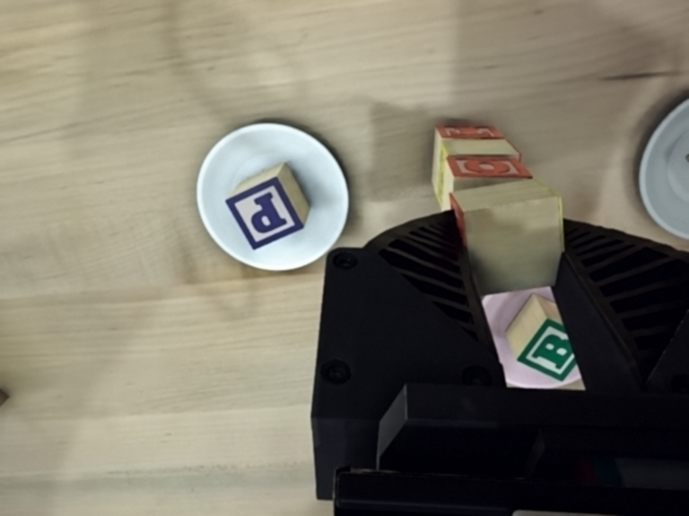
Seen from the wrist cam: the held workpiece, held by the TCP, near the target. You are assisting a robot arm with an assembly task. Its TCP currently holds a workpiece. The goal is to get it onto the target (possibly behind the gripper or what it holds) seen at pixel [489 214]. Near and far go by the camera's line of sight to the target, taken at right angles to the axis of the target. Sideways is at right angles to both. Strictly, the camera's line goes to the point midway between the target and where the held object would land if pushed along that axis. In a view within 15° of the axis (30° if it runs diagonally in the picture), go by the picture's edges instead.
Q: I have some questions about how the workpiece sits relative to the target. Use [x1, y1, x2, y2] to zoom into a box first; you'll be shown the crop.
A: [380, 140, 560, 320]
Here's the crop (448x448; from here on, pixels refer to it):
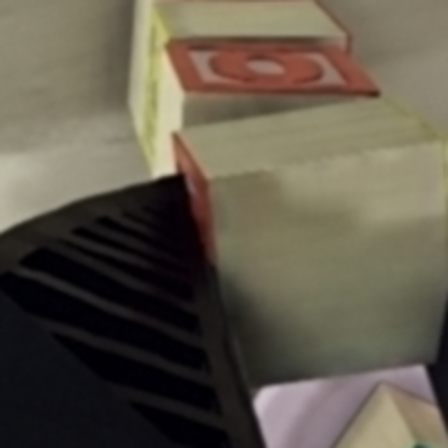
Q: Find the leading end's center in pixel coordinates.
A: (286, 211)
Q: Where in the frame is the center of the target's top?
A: (271, 185)
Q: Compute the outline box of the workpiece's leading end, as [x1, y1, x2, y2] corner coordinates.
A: [170, 95, 399, 319]
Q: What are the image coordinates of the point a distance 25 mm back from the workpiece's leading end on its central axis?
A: (327, 261)
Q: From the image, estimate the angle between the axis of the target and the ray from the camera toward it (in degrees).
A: 21°
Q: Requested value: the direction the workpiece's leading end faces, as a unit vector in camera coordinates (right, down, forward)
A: [0.04, -0.31, 0.95]
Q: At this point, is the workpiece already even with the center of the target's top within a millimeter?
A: No
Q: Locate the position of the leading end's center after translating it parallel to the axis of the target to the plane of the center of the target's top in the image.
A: (272, 184)
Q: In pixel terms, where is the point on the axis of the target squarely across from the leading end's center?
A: (286, 211)
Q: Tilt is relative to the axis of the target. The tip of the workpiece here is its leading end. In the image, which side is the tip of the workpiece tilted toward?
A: Left
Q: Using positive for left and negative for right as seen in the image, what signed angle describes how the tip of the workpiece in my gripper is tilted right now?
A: 3°
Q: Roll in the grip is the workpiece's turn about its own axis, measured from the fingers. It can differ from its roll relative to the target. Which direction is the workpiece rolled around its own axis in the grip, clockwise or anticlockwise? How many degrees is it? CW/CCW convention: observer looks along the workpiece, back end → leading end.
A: Anticlockwise, 11°
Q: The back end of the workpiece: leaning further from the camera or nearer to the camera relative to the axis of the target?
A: Nearer
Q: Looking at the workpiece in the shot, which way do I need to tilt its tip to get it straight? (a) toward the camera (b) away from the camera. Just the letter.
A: a
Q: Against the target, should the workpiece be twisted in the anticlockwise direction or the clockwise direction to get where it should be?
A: clockwise
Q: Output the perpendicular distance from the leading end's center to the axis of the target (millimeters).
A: 0.1 mm
